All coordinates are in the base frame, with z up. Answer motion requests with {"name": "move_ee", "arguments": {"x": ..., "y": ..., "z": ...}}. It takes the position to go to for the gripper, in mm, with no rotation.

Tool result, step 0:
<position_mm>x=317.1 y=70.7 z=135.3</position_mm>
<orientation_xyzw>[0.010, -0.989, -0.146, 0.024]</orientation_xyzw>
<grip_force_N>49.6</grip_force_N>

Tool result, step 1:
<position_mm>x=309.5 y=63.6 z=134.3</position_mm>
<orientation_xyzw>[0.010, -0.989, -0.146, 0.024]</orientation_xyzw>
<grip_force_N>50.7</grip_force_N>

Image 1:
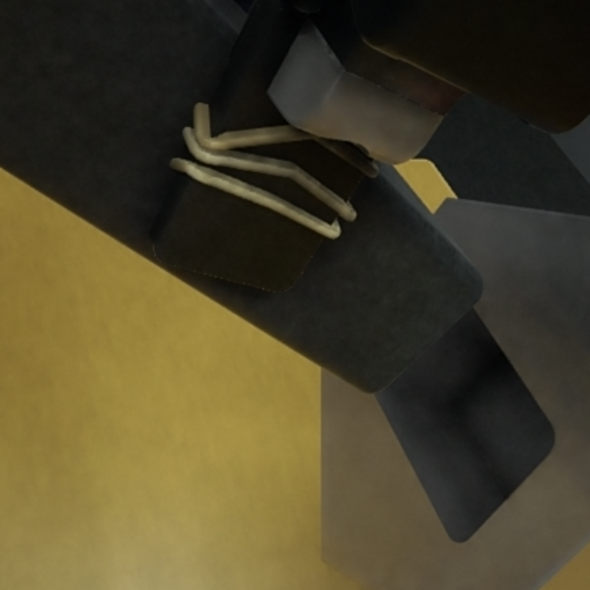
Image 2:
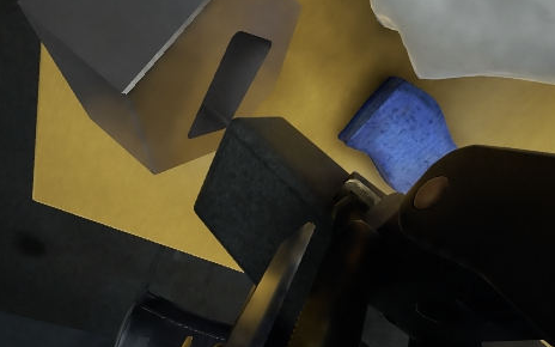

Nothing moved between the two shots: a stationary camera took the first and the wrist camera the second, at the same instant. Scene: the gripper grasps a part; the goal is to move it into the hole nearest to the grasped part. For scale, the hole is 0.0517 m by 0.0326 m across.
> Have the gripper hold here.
{"name": "move_ee", "arguments": {"x": 309.5, "y": 63.6, "z": 134.3}}
